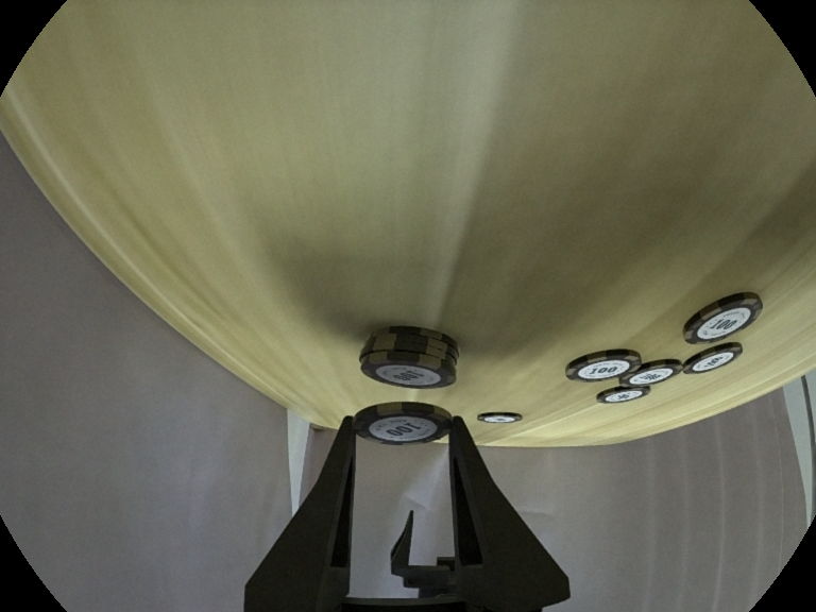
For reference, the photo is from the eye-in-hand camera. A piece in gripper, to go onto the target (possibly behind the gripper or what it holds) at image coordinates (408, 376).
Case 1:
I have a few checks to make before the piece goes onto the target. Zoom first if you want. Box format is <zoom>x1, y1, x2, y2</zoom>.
<zoom>330, 330, 490, 490</zoom>
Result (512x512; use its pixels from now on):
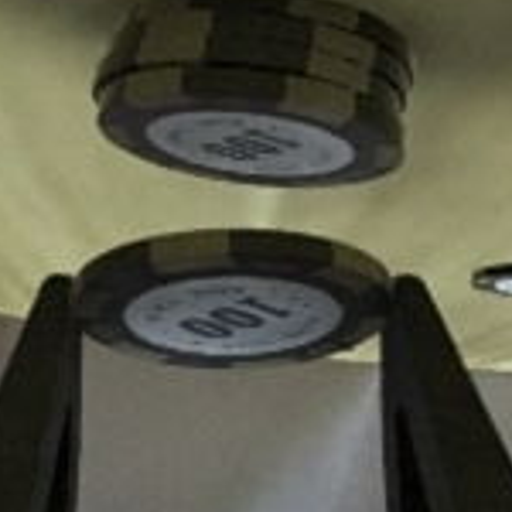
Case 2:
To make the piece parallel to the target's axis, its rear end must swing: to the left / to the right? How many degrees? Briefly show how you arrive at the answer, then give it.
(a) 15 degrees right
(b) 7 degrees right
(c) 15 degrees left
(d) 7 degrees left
Leading end at [232, 296]
10 mm back along its center line: [233, 370]
If it were straight, that would be at [222, 374]
The difference has a component of 10.3 px to the right
At about 8.22 px/mm, that's 10.3 / 8.22 = 1.3 mm
Its rear end leans asin(1.3 / 10) = 7° that way, so its leading end points to the left
Answer: d
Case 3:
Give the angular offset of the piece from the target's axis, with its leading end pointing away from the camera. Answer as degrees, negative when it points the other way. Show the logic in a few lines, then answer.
If it were straight, the piece would be seen about 82° from end-on
It's seen about 68° from end-on
Its rear end leans 82 - 68 = 14° nearer to the camera, so its leading end points further from the camera
Answer: 14
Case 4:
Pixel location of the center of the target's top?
[249, 147]
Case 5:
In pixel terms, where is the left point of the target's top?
[95, 127]
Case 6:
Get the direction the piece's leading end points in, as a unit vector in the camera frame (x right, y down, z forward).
[-0.02, -0.72, 0.69]
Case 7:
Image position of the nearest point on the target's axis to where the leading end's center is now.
[231, 294]
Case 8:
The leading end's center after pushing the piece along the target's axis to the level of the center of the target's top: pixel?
[250, 151]
